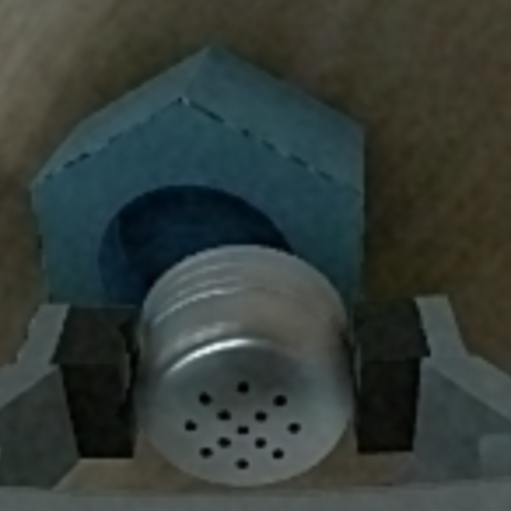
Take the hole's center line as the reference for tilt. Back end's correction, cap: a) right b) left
b
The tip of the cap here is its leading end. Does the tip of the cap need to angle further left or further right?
Further right
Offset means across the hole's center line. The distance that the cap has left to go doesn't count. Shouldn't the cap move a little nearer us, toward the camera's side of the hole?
Yes
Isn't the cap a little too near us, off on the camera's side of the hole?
No
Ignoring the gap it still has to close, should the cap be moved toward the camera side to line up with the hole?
Yes
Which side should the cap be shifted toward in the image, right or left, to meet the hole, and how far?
Left, 9.9 mm
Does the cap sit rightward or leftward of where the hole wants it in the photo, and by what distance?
Rightward, 9.9 mm
